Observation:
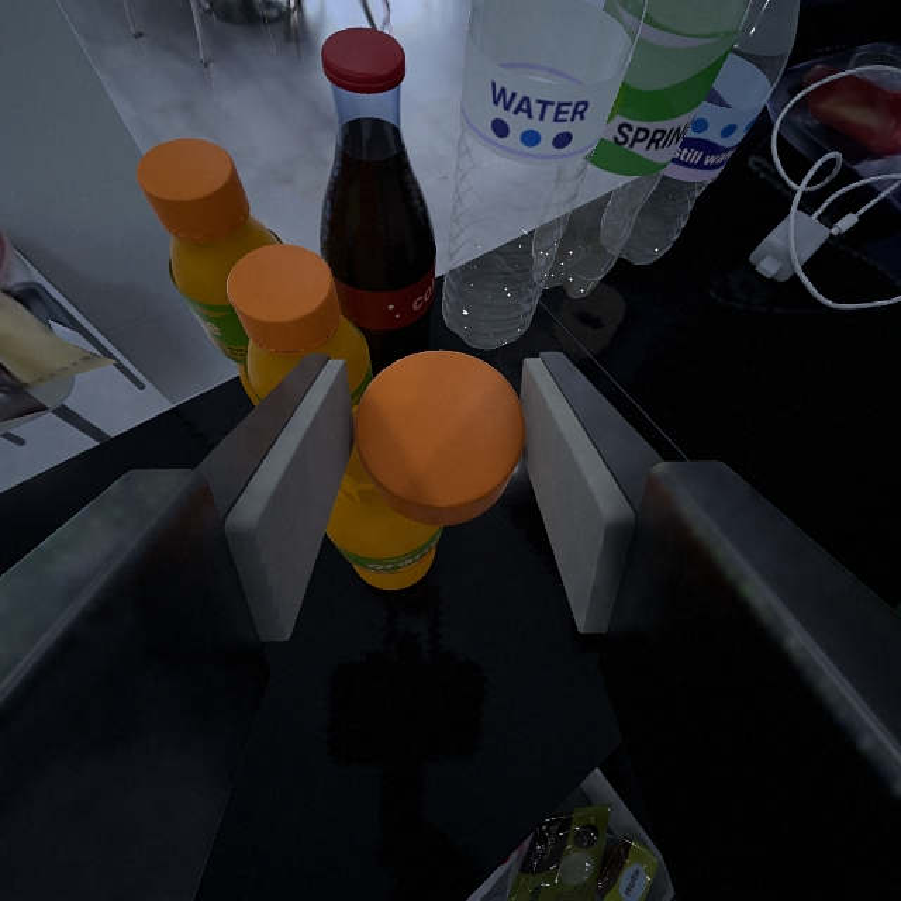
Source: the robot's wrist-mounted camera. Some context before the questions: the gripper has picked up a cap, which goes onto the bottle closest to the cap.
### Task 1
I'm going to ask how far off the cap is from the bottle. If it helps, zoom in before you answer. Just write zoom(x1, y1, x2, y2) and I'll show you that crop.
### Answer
zoom(210, 330, 590, 710)
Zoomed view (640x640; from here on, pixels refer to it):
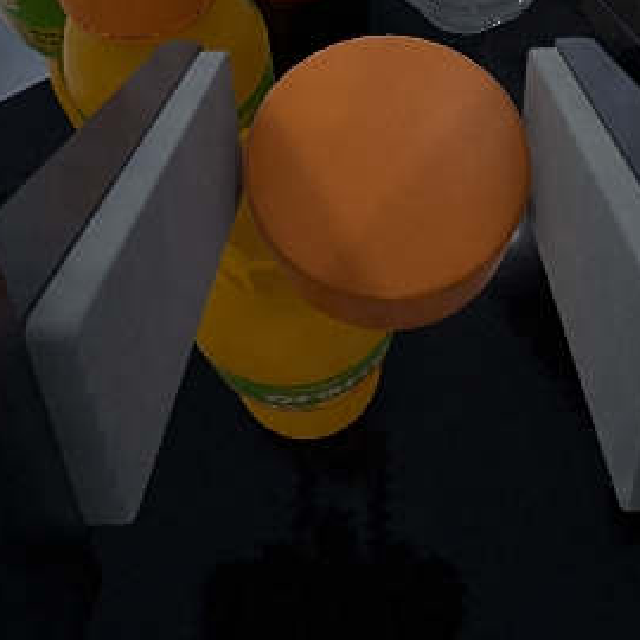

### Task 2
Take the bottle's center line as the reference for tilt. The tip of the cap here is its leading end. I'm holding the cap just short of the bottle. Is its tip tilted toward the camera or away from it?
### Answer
Away from the camera.

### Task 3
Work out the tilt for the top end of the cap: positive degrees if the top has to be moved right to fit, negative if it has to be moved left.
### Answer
+4°

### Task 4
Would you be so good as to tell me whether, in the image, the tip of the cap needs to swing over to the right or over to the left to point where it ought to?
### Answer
It needs to swing 4° over to the left.

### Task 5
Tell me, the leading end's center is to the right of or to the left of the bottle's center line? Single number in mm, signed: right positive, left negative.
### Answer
+15.8

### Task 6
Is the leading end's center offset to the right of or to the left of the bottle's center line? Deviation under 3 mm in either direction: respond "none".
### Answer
right

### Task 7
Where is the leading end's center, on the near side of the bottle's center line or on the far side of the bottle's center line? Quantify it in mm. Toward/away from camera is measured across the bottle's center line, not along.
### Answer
12.0 mm to the near side

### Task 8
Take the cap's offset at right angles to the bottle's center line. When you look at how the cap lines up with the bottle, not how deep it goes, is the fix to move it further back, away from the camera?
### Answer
Yes

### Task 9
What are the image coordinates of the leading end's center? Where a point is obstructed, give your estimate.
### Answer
(388, 208)

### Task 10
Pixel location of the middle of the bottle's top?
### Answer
(278, 194)

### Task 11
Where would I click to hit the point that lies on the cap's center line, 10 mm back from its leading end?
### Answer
(388, 182)

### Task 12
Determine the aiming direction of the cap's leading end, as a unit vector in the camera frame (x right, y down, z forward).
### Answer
[-0.02, 0.32, 0.95]

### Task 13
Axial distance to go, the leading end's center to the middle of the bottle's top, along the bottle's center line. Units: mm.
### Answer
21.9 mm

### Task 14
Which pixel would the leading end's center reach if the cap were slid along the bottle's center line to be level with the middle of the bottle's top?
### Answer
(379, 261)

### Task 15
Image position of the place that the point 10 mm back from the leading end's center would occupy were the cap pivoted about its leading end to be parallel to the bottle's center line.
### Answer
(393, 176)

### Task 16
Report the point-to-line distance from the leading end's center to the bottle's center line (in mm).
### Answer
19.9
